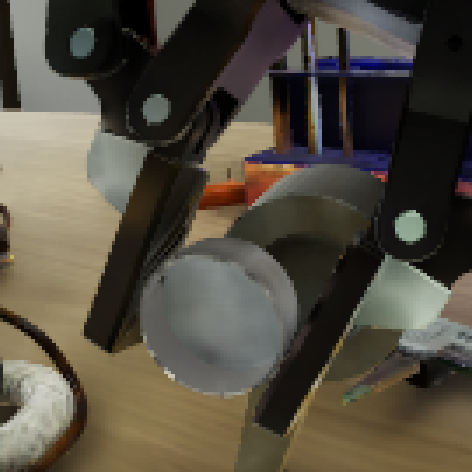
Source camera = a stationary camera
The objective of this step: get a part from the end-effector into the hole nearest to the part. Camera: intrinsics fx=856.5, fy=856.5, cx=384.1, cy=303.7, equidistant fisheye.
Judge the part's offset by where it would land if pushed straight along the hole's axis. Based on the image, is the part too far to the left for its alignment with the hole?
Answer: Yes

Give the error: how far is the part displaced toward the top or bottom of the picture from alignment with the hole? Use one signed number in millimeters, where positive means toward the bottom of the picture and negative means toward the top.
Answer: -11.4 mm
